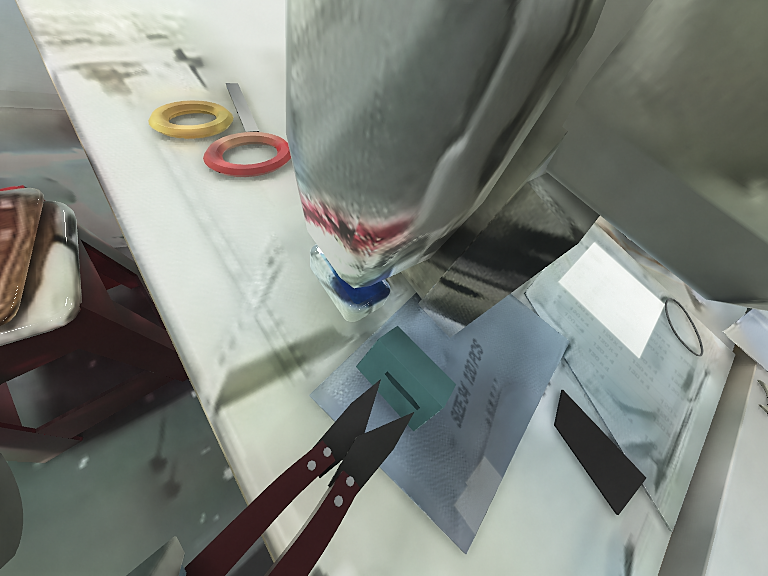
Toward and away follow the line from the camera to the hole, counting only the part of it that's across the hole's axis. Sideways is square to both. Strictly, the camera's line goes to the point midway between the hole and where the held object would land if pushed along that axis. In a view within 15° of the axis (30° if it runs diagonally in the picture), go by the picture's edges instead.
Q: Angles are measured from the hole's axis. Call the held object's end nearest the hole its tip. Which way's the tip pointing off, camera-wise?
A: Toward the camera.
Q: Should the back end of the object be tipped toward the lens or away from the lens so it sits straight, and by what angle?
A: Toward the lens, 5°
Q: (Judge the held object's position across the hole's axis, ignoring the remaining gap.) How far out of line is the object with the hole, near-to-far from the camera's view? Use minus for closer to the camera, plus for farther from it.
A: -6.9 mm
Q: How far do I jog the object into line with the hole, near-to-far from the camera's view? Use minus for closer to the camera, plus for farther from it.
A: +6.9 mm
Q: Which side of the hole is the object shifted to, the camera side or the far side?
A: The camera side, 6.9 mm.
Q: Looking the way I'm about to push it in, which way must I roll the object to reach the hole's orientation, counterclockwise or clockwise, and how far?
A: Clockwise, 5°.
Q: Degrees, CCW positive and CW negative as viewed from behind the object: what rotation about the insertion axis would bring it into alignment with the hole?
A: -5°
